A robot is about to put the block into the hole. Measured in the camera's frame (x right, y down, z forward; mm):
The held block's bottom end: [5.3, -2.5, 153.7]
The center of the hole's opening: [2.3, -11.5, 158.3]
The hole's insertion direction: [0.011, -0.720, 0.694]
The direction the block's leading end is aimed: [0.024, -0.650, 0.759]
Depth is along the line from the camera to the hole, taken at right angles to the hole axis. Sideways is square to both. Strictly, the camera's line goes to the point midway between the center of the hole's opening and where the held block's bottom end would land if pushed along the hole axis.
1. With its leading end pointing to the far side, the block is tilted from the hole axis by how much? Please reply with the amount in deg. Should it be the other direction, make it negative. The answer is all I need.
5.5

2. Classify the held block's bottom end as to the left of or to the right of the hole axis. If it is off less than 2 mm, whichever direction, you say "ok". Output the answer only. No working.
Right

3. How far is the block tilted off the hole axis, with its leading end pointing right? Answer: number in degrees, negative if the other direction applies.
0.6

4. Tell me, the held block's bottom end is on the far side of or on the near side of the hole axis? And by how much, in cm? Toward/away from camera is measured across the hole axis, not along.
Far side, 0.29 cm
